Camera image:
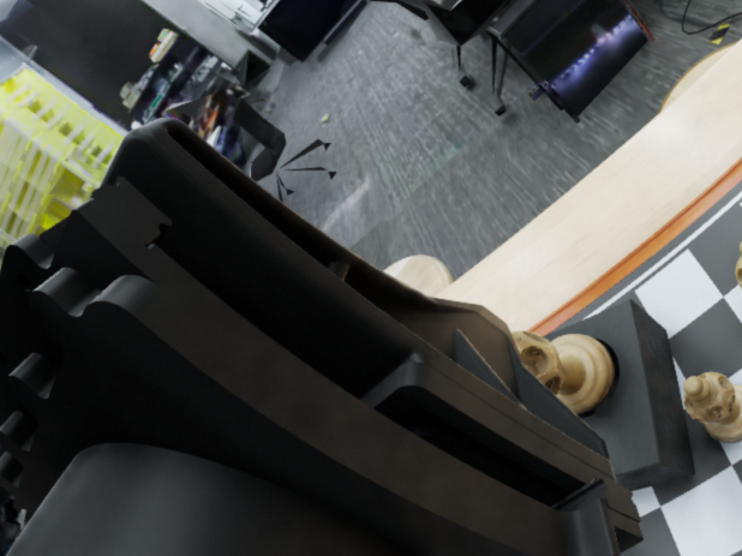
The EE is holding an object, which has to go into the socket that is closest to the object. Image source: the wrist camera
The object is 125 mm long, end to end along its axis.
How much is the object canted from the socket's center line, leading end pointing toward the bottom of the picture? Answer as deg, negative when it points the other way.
-10

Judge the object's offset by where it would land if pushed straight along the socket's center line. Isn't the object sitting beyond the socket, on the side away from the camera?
No

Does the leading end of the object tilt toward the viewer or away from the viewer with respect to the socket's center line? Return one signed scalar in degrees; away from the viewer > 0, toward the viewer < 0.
+13

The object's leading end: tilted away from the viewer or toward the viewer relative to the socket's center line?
Away

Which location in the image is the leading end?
[577, 374]

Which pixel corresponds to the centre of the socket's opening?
[580, 377]

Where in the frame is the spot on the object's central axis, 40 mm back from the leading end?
[535, 373]

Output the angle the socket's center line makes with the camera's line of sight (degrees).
35 deg

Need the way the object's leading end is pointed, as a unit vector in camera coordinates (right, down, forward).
[0.63, 0.35, 0.70]

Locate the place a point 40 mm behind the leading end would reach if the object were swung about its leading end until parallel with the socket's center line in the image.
[526, 347]

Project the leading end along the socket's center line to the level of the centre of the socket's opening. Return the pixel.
[585, 378]

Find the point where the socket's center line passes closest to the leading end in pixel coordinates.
[571, 373]

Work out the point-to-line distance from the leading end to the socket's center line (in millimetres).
2.9 mm
